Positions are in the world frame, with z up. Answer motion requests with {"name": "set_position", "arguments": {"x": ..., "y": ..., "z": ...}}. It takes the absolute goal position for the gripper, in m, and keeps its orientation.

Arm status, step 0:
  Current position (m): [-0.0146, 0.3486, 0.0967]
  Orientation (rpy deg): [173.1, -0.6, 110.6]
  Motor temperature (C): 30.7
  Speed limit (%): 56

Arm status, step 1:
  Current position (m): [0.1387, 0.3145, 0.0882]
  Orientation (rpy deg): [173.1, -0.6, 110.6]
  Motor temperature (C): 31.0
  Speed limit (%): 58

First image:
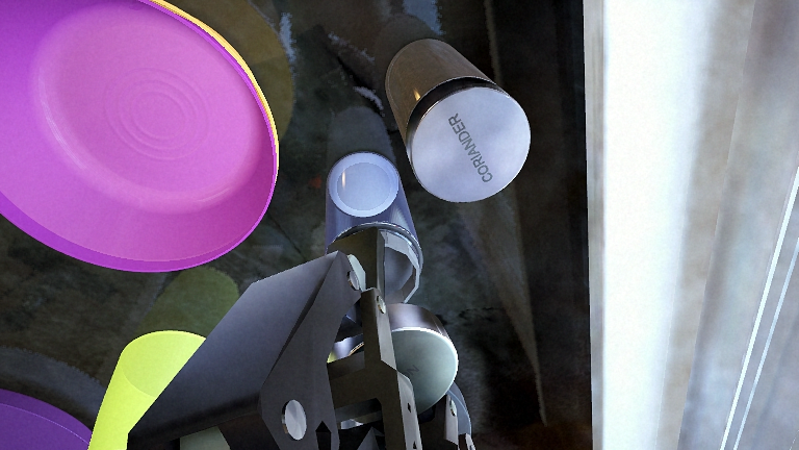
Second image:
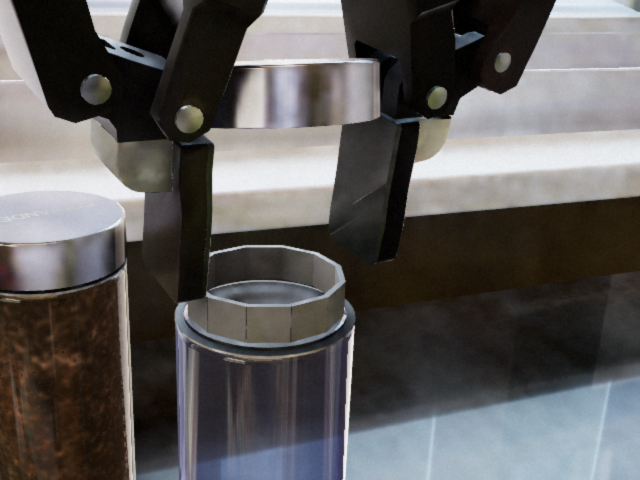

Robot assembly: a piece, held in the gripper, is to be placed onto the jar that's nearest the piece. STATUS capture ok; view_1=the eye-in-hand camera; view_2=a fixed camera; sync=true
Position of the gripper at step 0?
[-0.0146, 0.3486, 0.0967]
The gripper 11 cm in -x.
{"name": "set_position", "arguments": {"x": 0.0287, "y": 0.3145, "z": 0.0882}}
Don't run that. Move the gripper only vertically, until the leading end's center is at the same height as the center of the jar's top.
{"name": "set_position", "arguments": {"x": 0.1387, "y": 0.3145, "z": 0.0514}}
